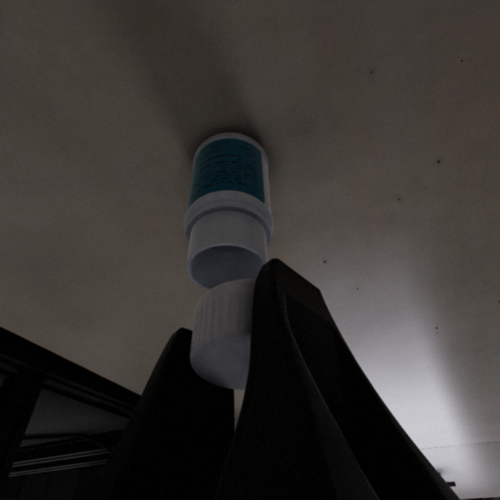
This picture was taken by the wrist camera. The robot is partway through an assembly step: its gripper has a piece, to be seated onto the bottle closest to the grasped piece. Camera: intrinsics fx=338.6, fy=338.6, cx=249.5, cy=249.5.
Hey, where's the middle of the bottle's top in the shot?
(227, 270)
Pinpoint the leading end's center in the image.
(250, 313)
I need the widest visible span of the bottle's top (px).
82
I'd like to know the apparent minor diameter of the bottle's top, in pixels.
50
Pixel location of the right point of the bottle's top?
(268, 270)
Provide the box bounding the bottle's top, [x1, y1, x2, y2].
[186, 243, 268, 293]
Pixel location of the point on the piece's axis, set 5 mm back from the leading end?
(250, 326)
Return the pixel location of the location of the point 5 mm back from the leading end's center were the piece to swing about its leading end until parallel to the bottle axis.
(250, 327)
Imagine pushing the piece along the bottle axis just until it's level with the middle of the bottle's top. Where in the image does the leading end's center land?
(249, 263)
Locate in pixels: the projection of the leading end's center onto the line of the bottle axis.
(225, 320)
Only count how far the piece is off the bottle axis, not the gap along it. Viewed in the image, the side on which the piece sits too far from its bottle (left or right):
Right
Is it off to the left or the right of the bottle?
right
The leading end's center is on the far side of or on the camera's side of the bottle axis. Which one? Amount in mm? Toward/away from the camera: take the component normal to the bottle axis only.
4.4 mm to the camera's side
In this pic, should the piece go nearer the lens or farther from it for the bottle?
Farther
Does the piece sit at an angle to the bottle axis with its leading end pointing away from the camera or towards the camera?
Away
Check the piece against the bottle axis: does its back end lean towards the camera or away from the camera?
Towards
